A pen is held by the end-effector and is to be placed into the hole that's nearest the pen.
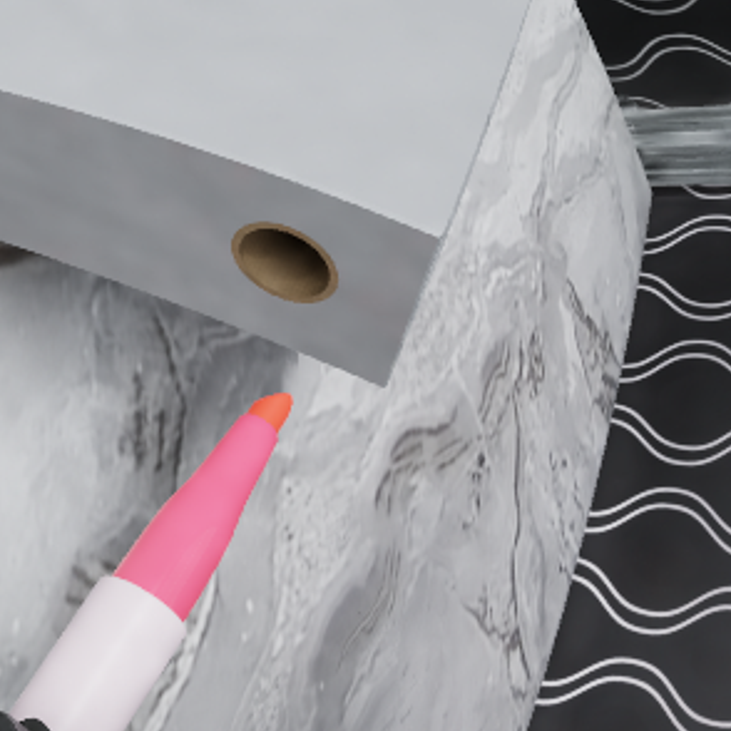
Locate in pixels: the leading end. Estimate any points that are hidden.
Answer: (279, 394)
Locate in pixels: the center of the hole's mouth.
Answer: (284, 263)
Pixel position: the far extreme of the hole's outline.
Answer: (272, 289)
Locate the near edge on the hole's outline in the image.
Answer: (296, 236)
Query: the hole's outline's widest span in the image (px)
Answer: 98 px
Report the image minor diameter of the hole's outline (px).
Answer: 58 px
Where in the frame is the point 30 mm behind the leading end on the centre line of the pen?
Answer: (127, 629)
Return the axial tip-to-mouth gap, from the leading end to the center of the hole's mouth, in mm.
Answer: 13.1 mm
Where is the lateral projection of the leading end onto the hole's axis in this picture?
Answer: (237, 354)
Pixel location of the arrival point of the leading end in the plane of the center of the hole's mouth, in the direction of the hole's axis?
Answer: (323, 303)
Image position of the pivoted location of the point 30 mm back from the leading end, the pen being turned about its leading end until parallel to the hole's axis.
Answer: (155, 644)
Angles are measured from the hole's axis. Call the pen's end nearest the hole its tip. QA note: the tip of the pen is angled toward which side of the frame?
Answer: Right
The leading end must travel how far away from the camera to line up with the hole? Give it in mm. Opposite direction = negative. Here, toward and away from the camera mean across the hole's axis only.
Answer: -3.2
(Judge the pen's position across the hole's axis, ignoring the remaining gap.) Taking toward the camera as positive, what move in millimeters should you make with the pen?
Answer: 3.2 mm
